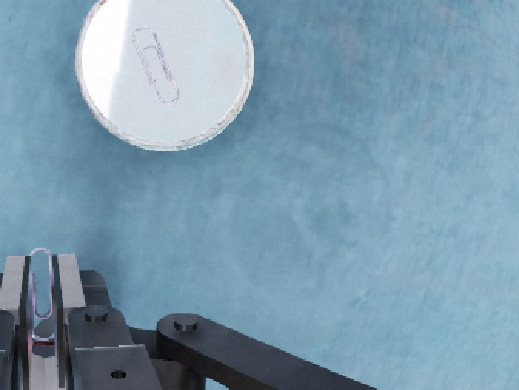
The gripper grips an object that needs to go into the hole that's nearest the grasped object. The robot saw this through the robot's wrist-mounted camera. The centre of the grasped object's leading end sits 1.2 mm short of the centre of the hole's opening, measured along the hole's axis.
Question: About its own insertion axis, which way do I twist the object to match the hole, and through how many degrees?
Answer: Clockwise, through 26 degrees.

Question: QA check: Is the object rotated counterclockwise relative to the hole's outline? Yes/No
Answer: Yes

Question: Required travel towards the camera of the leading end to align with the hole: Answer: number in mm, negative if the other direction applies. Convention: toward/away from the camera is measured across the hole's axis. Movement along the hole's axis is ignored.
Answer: -0.3

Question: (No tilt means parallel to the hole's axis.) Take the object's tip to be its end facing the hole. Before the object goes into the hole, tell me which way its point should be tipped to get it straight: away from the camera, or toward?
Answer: Away

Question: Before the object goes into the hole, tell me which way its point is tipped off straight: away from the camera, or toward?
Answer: Toward

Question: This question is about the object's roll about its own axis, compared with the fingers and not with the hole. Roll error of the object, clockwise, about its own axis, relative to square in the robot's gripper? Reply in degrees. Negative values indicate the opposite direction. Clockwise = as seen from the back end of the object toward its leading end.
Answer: -14
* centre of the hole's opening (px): (50, 343)
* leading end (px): (44, 340)
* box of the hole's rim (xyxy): [33, 340, 66, 346]
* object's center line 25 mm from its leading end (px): (41, 259)
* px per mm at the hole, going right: 3.3
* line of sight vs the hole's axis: 61 deg
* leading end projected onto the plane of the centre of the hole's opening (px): (44, 344)
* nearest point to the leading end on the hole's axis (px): (49, 340)
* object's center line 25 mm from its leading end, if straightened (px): (40, 263)
